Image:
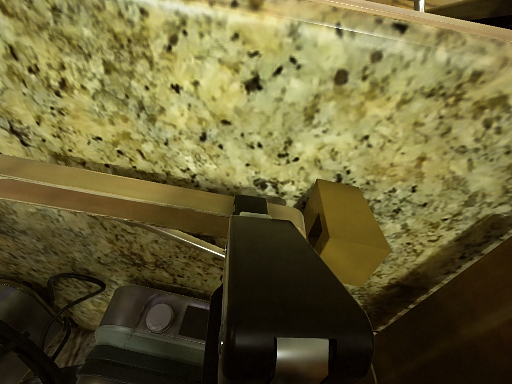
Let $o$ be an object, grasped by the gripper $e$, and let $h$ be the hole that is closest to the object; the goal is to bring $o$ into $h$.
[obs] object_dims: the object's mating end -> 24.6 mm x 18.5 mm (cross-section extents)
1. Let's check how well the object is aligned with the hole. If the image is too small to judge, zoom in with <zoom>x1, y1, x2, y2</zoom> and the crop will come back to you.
<zoom>160, 140, 340, 320</zoom>
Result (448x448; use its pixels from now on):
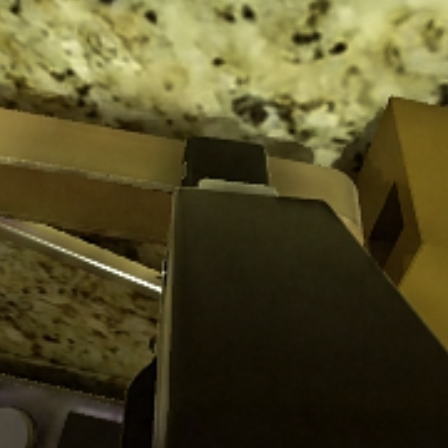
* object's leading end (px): (358, 225)
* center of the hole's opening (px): (384, 233)
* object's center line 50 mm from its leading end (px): (185, 195)
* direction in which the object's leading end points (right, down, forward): [0.98, 0.18, 0.04]
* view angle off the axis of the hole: 72.9°
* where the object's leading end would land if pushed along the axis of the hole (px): (388, 232)
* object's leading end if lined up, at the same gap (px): (355, 227)
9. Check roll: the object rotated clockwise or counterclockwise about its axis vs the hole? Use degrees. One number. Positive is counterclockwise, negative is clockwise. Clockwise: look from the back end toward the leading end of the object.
-2.8
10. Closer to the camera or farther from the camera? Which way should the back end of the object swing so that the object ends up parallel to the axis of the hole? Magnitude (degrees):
farther, 2.5°
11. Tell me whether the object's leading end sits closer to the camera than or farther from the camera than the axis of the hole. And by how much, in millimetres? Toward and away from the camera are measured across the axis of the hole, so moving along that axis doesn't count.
Can't tell exactly from this view: probably between 7.0 mm closer and 4.0 mm farther. I'd look again from closer, or from another side.
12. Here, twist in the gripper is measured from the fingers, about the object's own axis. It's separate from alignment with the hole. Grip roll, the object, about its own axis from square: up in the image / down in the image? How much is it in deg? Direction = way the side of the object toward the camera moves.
down, 1.1°
